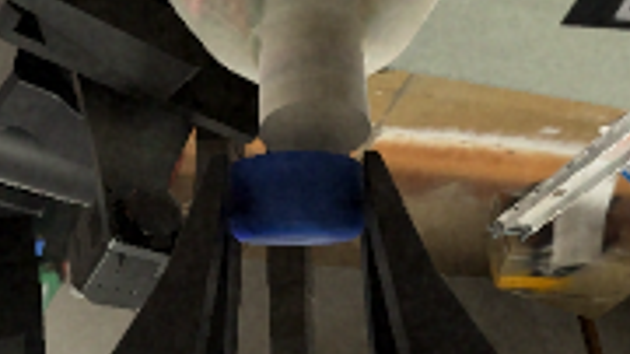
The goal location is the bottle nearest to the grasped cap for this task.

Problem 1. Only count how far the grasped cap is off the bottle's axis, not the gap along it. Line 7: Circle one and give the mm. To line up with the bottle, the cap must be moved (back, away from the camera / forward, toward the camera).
Forward, toward the camera, 4 mm
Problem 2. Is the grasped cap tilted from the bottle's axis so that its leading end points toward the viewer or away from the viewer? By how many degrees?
Toward, 16°
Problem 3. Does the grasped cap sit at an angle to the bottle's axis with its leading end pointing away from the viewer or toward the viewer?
Toward
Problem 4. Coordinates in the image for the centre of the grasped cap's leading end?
(295, 168)
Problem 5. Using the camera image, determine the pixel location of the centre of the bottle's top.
(315, 133)
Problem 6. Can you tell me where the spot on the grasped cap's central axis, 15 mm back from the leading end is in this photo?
(297, 237)
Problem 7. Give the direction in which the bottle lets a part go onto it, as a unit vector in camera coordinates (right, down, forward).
[-0.03, -0.88, 0.48]
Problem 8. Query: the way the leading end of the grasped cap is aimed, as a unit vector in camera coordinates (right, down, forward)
[-0.03, -0.98, 0.21]
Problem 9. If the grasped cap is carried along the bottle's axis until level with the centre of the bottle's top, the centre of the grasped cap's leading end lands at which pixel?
(295, 144)
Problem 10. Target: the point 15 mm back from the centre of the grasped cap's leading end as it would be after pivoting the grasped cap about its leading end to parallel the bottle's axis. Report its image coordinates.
(297, 231)
